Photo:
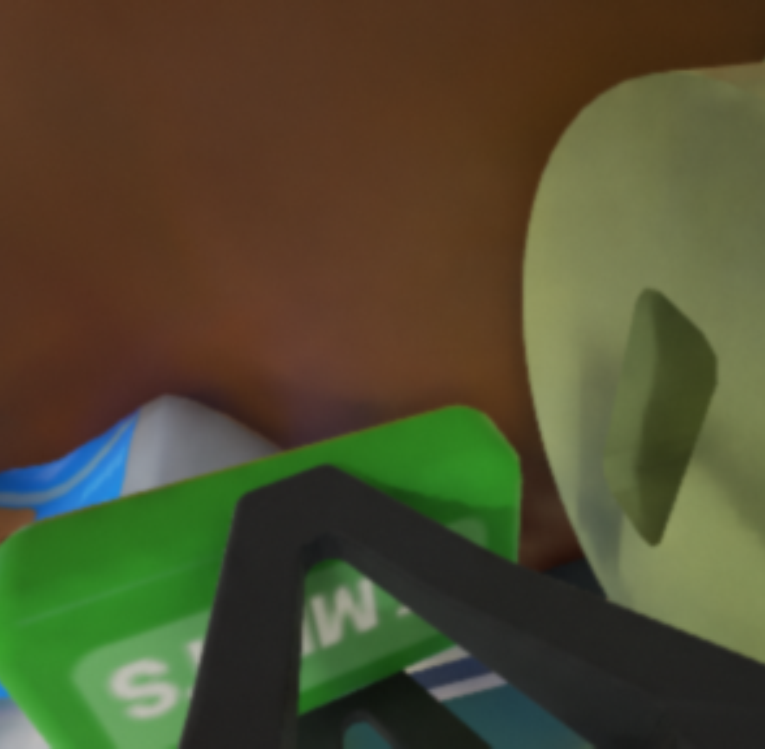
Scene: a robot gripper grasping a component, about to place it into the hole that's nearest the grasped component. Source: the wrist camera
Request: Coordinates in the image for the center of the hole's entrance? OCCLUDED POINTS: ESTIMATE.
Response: [648, 428]
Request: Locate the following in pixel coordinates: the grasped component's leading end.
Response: [504, 512]
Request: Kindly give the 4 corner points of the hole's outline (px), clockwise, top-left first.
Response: [641, 274], [727, 355], [654, 558], [599, 474]
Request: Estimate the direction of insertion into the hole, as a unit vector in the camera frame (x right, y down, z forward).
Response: [0.93, -0.23, 0.29]
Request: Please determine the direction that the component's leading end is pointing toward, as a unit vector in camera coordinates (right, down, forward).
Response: [0.90, -0.24, 0.38]
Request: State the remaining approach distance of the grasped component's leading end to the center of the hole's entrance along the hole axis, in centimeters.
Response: 2.40 cm
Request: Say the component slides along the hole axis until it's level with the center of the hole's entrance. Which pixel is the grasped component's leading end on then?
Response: [609, 479]
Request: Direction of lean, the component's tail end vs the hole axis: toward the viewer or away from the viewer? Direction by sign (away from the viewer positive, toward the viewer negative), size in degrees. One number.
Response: -5
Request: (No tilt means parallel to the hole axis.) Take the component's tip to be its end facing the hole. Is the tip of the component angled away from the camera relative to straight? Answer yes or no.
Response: yes
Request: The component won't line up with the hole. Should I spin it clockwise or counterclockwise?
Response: Spin it 7° clockwise.
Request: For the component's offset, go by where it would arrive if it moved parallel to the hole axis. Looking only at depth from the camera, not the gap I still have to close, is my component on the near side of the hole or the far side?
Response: It's on the far side.
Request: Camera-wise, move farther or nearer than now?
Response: Nearer
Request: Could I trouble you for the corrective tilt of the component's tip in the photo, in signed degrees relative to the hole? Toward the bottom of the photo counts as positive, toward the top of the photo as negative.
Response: +2°
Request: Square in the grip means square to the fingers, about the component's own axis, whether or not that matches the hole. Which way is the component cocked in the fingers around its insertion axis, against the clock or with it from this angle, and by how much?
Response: Against the clock, 7°
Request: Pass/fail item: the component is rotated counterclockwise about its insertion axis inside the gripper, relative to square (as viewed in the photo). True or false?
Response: True
